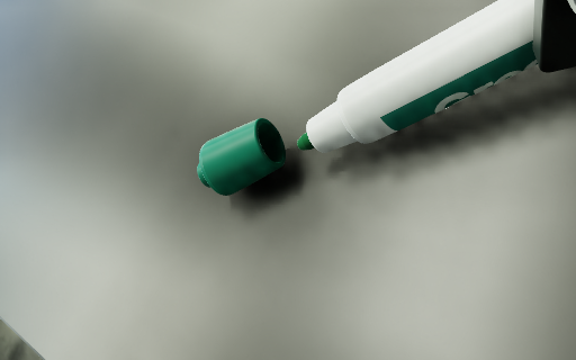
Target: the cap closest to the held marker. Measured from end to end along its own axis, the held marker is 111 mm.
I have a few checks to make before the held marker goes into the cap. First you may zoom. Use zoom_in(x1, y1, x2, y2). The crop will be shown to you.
zoom_in(230, 0, 450, 220)
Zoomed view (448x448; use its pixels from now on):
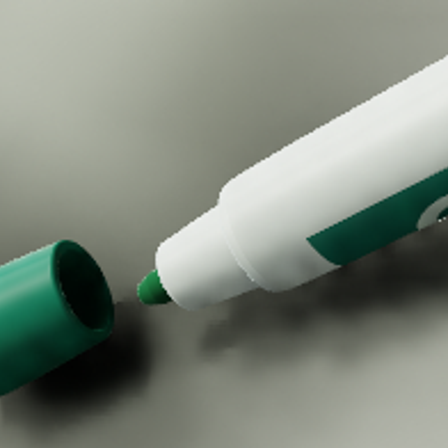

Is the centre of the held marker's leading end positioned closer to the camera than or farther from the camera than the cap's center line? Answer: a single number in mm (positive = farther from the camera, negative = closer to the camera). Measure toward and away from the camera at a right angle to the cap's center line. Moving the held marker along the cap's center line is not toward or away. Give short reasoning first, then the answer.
Leading end at (143, 295), cap at (85, 289)
Gap along the axis ≈ 10.3 mm
Pushed straight in, it lands at (88, 319)
Its miss has a component of 9.6 px closer to the camera
Scale that way ≈ 3.2 px/mm
Offset = 9.6 / 3.2 = 3.0 mm
Answer: -3.0

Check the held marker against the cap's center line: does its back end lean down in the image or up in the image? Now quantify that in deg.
up, 3°

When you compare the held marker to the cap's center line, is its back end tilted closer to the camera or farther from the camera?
closer

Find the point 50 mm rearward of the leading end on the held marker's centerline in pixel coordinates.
(439, 141)

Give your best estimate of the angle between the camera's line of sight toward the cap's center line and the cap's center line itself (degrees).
61°

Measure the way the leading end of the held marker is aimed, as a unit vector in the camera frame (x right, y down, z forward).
[-0.74, 0.36, 0.57]

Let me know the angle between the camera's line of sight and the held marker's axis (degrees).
58°

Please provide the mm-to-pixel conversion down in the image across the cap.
6.4
